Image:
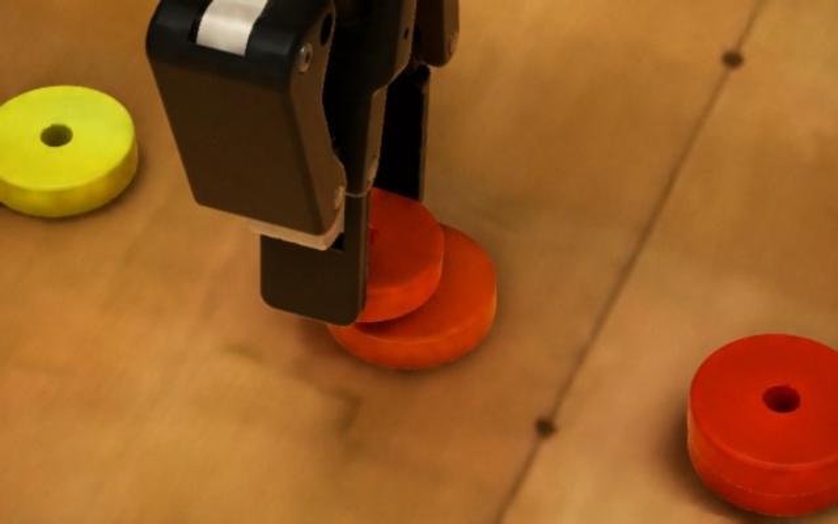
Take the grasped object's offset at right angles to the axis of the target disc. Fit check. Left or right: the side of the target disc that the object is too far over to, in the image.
Left
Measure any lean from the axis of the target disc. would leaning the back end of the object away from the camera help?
no
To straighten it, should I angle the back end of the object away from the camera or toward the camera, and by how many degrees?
Toward the camera, 4 degrees
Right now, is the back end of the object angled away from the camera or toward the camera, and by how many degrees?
Away from the camera, 4 degrees
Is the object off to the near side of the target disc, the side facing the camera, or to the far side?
near
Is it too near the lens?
Yes
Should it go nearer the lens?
No
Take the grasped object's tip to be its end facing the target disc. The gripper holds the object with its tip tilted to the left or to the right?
The tip is tilted to the left.
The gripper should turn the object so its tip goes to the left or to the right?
So the tip goes to the right.
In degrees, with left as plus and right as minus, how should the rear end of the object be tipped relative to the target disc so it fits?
+6°
